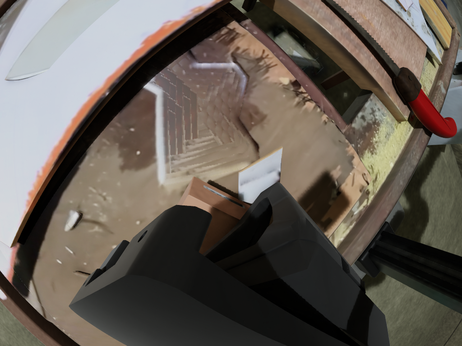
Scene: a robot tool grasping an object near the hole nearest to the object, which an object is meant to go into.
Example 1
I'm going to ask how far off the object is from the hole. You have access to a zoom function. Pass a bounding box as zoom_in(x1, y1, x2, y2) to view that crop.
zoom_in(180, 150, 310, 280)
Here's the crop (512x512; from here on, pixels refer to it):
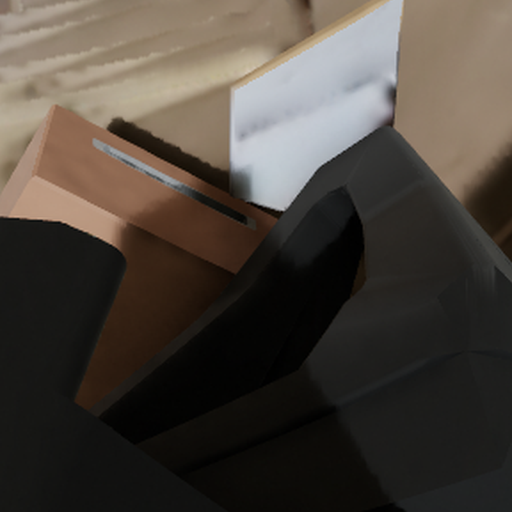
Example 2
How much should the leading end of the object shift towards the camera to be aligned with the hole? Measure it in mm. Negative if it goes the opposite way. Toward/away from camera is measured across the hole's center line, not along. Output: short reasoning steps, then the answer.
Leading end at [247, 204], hole at [176, 185]
Gap along the axis ≈ 2.4 mm
Pushed straight in, it lands at [238, 216]
Its miss has a component of 9.8 px farther from the camera
Scale that way ≈ 2.58 px/mm
Offset = 9.8 / 2.58 = 3.8 mm
Answer: 3.8
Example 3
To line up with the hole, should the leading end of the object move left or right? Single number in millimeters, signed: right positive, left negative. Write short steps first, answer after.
Leading end at [247, 204], hole at [176, 185]
Gap along the axis ≈ 2.4 mm
Pushed straight in, it lands at [238, 216]
Its miss has a component of 68.9 px right
Scale that way ≈ 6.47 px/mm
Offset = 68.9 / 6.47 = 10.6 mm
Answer: -10.6
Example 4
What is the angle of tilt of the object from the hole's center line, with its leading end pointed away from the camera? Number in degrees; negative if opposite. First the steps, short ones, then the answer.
Leading end at [247, 204]
30 mm back along its center line: [356, 46]
If it were straight, that would be at [357, 48]
The difference has a component of 0.5 px farther from the camera
At about 1.22 px/mm, that's 0.5 / 1.22 = 0.4 mm
Its rear end leans asin(0.4 / 30) = 1° that way, so its leading end points closer to the camera
Answer: -1
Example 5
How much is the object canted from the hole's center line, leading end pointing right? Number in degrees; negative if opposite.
0
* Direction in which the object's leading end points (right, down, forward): [-0.52, 0.81, 0.29]
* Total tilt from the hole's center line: 1°
